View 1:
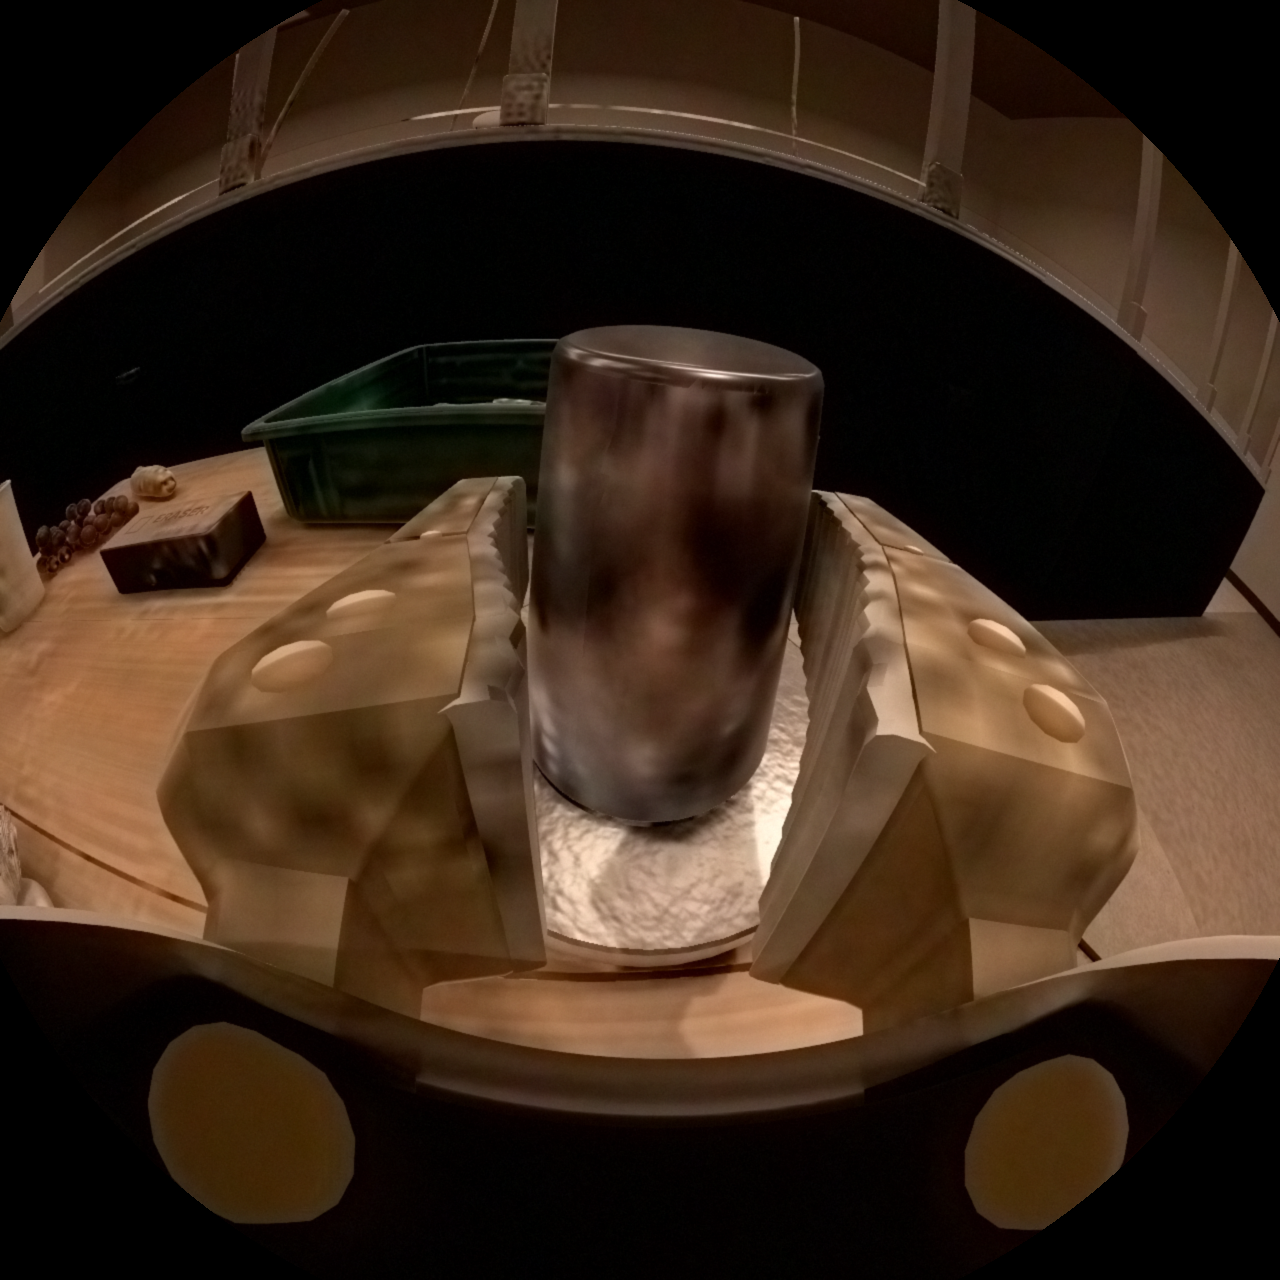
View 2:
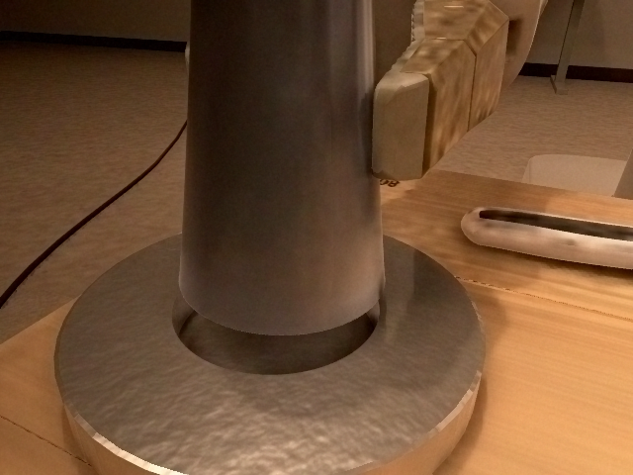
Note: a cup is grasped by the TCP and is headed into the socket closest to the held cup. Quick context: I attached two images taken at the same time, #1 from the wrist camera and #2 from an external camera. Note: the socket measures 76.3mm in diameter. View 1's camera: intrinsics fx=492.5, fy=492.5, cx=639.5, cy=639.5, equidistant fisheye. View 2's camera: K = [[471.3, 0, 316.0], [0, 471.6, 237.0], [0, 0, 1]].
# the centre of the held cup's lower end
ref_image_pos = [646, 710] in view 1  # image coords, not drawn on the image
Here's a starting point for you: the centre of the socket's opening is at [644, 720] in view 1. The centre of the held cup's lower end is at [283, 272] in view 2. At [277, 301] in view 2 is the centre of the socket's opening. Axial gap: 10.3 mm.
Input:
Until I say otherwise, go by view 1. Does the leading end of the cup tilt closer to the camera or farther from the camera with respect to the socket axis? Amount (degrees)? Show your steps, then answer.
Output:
If it were straight, the cup would be seen about 40° from end-on
It's seen about 38° from end-on
Its top leans 40 - 38 = 2° closer to the camera, so its leading end points farther from the camera
So: farther, 2°
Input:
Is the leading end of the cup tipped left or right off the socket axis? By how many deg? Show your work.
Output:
Leading end at [646, 710]
50 mm back along its center line: [663, 576]
If it were straight, that would be at [664, 573]
The difference has a component of 0.7 px left
At about 4.29 px/mm, that's 0.7 / 4.29 = 0.2 mm
Its top leans asin(0.2 / 50) = 0° that way
So: 0°
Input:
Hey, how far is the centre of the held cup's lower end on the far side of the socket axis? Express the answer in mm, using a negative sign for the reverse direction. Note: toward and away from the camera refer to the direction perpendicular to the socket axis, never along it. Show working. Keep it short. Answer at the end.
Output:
View 1: leading end at [646, 710], socket at [644, 720]
View 2: leading end at [283, 272], socket at [277, 301]
Let g be the gap along the axis, d the offset away from view 1's camera, and s the offset to the right in view 1
s ≈ 0.2 mm
In view 1 it looks 3.1 mm out along the axis: 0.62 g + 0.78 d = 3.1
In view 2 it looks 10.4 mm out along the axis: 0.82 g - 0.44 d + 0.37 s = 10.4
Solving: g = 10.3 mm, d = -4.2 mm
So: -4.2
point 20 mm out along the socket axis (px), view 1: [650, 678]
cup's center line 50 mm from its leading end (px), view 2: [284, 139]
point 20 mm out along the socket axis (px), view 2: [276, 255]
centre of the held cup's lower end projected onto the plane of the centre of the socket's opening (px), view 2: [283, 296]
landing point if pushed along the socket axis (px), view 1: [643, 731]
